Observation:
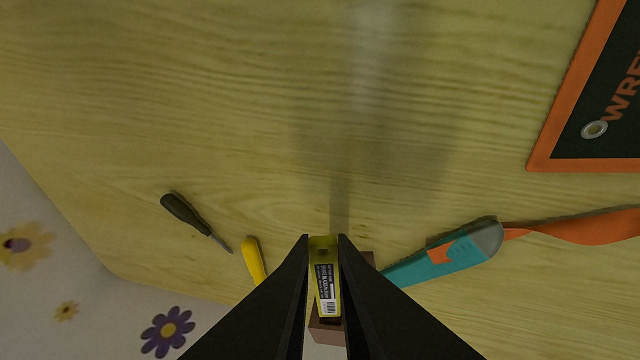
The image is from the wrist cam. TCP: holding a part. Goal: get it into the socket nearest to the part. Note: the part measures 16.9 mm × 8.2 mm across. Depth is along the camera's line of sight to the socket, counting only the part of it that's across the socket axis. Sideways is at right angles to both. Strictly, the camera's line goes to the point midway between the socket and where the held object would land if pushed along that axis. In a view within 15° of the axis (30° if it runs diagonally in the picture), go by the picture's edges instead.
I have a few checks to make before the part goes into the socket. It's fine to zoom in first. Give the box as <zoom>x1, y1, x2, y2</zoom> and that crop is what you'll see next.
<zoom>280, 240, 380, 340</zoom>
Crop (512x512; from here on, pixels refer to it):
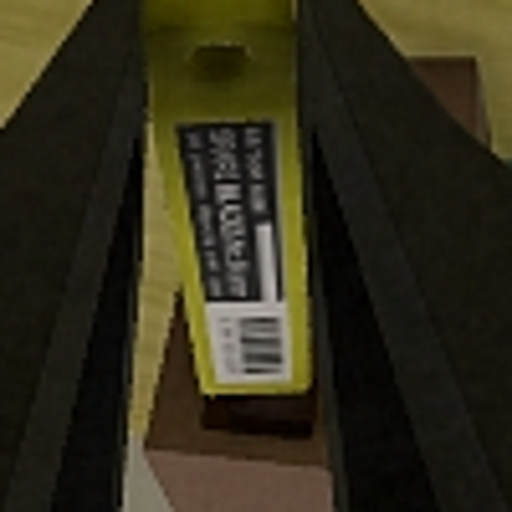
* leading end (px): (254, 366)
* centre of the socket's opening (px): (259, 403)
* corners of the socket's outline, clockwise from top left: (210, 367), (319, 377), (312, 441), (198, 429)
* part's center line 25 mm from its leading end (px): (248, 306)
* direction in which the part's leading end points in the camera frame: [0.07, 0.74, 0.67]
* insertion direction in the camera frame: [0.24, 0.83, 0.50]
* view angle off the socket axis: 29 degrees
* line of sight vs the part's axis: 17 degrees
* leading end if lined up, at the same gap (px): (255, 394)
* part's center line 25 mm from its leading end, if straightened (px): (217, 274)
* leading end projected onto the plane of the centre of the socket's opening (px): (258, 375)
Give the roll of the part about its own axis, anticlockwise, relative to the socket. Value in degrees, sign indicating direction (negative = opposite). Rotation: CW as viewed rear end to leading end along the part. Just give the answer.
11
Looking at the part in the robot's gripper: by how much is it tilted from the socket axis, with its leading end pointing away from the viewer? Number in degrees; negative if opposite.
14
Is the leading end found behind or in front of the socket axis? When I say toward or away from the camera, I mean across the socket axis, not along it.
behind
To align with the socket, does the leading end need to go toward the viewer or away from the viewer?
toward
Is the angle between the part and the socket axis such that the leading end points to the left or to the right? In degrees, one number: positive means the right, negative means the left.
-5
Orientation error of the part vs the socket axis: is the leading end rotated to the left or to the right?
left
